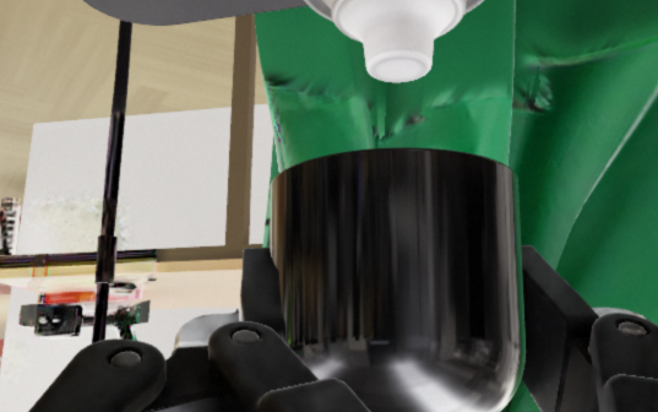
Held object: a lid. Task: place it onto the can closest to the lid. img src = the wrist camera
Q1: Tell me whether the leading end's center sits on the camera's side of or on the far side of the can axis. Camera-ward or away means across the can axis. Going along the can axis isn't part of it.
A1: camera's side

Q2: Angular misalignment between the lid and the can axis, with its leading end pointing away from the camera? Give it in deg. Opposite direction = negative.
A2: -1

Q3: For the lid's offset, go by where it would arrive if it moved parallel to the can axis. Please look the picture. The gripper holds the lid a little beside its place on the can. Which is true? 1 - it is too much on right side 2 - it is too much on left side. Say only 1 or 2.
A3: 2

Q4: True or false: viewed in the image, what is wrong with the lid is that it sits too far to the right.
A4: False

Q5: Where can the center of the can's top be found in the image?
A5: (398, 69)

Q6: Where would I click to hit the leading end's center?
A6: (391, 187)

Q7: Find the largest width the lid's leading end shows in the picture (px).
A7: 247 px

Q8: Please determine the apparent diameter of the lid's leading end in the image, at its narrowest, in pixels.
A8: 70 px

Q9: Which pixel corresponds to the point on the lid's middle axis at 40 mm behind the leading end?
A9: (395, 372)

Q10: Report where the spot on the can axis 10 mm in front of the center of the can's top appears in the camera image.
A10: (399, 108)

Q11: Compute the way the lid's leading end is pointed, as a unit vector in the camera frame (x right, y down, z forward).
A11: [0.02, -0.97, 0.25]

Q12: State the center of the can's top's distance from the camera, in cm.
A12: 18.6 cm

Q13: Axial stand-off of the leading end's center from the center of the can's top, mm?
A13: 32 mm

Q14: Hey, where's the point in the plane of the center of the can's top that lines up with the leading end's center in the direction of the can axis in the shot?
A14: (389, 57)

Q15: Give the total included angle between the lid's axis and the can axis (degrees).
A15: 1 deg
